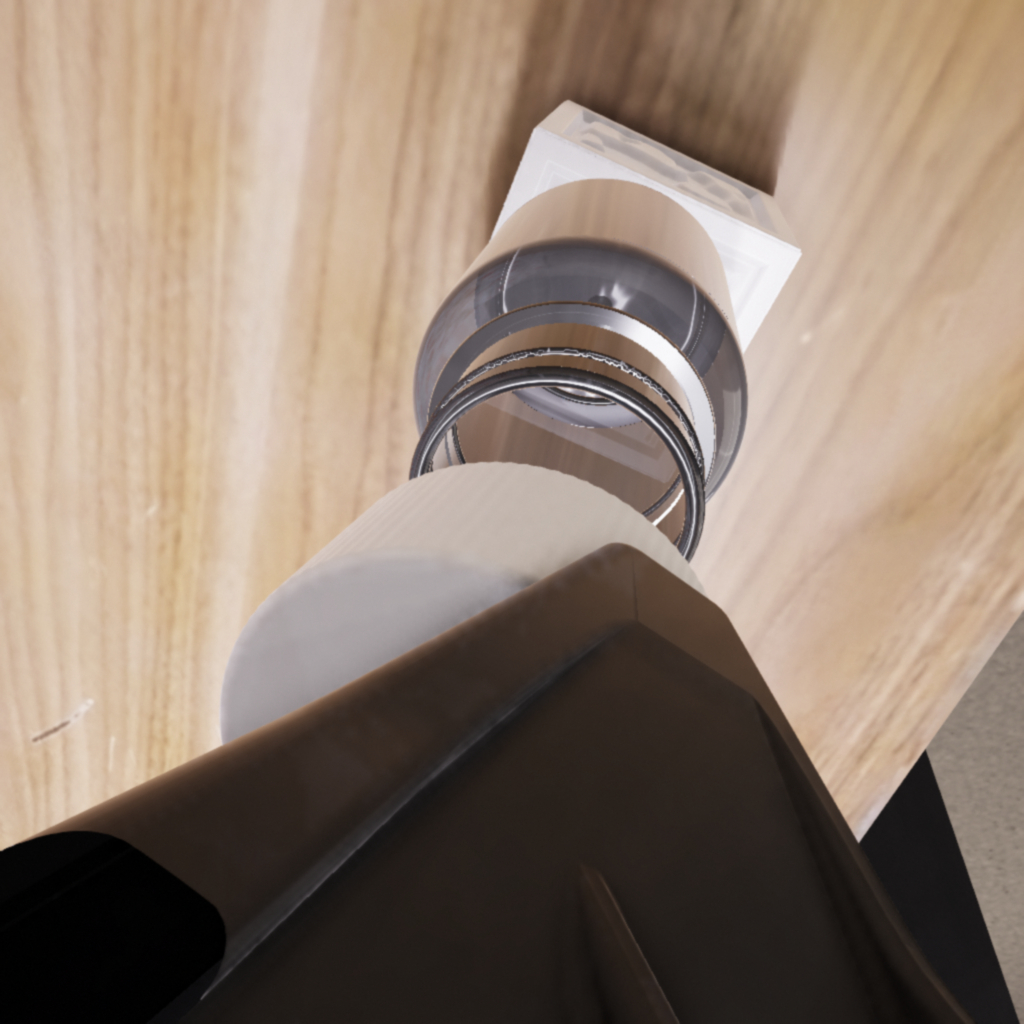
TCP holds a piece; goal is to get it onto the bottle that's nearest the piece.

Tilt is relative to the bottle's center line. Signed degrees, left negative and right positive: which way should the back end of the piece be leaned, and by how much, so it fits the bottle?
+9°
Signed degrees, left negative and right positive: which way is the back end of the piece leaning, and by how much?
-9°
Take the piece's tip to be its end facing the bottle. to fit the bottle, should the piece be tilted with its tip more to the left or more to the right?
left
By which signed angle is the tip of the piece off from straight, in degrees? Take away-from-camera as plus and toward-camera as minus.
+6°
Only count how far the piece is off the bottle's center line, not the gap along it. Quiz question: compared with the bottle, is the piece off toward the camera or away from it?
Away from it
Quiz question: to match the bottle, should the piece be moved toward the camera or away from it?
Toward it
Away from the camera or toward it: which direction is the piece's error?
Away from the camera.
